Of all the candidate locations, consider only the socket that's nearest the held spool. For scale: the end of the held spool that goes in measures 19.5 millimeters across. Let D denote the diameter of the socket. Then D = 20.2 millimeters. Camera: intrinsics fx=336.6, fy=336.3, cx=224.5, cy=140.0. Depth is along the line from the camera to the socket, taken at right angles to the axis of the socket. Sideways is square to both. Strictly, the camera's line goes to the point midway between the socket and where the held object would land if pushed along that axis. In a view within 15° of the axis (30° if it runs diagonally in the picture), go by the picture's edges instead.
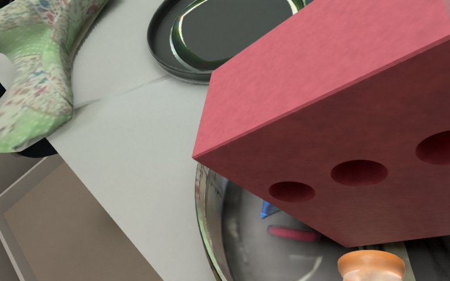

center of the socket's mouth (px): (358, 173)
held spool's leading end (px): (369, 261)
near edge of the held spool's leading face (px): (368, 248)
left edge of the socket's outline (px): (330, 175)
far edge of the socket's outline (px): (359, 186)
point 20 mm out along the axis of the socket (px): (362, 224)
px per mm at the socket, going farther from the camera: 1.3
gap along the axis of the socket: 32.9 mm
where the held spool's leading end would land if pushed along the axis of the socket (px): (361, 171)
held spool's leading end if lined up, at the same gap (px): (365, 263)
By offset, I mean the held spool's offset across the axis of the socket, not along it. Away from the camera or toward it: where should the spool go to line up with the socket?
Away from it
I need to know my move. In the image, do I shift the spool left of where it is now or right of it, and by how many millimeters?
Left of it, 1.2 mm
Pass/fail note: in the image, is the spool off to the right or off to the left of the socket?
Off to the right
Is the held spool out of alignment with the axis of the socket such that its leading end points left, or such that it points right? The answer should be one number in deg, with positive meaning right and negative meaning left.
-2
